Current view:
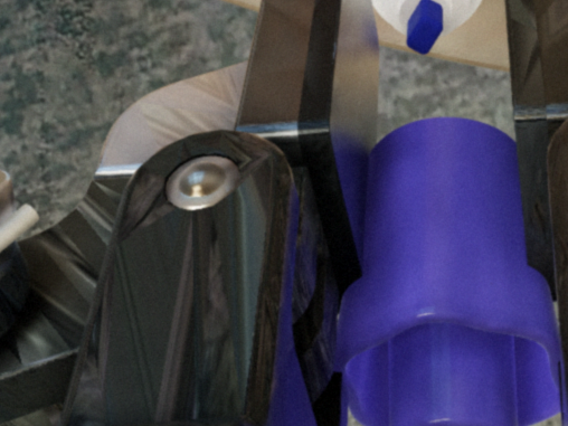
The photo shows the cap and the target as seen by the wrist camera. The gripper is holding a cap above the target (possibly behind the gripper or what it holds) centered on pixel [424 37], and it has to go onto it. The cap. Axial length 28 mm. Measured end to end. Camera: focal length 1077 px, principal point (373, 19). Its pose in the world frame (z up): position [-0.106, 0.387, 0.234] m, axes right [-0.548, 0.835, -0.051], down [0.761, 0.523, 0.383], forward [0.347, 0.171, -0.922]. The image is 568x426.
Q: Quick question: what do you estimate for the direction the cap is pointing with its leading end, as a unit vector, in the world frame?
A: [-0.24, -0.18, -0.95]

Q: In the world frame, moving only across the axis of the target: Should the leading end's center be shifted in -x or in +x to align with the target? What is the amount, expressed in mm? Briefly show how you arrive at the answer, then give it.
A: Move right ≈ -2.3 mm, along [-0.57, 0.82, 0.00]
Move away from the camera ≈ -0.1 mm, along [0.82, 0.57, 0.00]
x: -2.3 × -0.57 + -0.1 × 0.82 = 1.2 mm
=> +x, 1.2 mm

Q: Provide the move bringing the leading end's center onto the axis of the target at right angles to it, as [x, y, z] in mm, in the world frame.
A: [1.2, -1.9, 0.0]

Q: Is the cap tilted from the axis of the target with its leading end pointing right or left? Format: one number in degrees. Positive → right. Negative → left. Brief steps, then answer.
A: Leading end at (446, 173)
20 mm back along its center line: (451, 357)
If it were straight, that would be at (448, 303)
The difference has a component of 3.1 px right
At about 12.47 px/mm, that's 3.1 / 12.47 = 0.2 mm
Its rear end leans asin(0.2 / 20) = 1° that way, so its leading end points left
=> -1

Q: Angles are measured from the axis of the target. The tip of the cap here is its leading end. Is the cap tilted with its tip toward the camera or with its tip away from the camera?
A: It's tilted 18° with its tip toward the camera.

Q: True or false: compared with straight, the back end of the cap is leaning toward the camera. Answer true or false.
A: false

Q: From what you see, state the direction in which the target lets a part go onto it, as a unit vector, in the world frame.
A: [0.00, 0.00, -1.00]

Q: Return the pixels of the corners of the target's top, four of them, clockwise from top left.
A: (424, 16), (446, 30), (424, 58), (403, 44)

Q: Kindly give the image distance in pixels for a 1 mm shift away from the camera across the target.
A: 7.4

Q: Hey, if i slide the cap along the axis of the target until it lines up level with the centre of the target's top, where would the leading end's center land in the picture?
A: (443, 38)

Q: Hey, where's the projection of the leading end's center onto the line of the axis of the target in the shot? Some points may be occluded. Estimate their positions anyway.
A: (422, 172)
